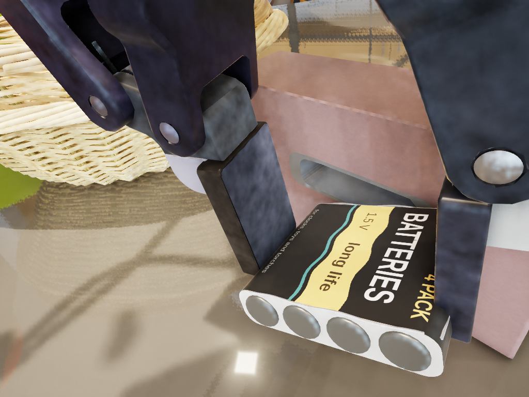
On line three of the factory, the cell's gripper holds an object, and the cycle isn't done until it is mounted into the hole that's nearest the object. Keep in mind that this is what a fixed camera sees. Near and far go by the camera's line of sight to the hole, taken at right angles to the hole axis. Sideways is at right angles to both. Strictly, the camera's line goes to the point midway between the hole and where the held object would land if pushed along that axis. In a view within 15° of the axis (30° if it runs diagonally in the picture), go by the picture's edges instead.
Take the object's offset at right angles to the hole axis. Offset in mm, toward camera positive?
10.7 mm
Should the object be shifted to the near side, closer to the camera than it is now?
No
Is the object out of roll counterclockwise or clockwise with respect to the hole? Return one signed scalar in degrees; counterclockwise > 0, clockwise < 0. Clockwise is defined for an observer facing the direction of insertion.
14
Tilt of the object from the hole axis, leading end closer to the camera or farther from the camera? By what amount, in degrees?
14 degrees farther
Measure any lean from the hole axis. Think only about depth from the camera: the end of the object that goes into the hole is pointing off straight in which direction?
Away from the camera
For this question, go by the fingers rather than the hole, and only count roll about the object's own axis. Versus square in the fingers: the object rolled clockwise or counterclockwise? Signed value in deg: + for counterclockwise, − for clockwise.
7
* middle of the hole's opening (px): [351, 190]
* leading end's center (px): [385, 219]
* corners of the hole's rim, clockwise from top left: [299, 155], [418, 202], [413, 232], [301, 181]
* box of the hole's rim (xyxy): [299, 155, 418, 232]
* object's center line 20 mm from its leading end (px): [361, 261]
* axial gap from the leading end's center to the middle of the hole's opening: 7.2 mm
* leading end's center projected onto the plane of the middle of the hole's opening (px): [398, 206]
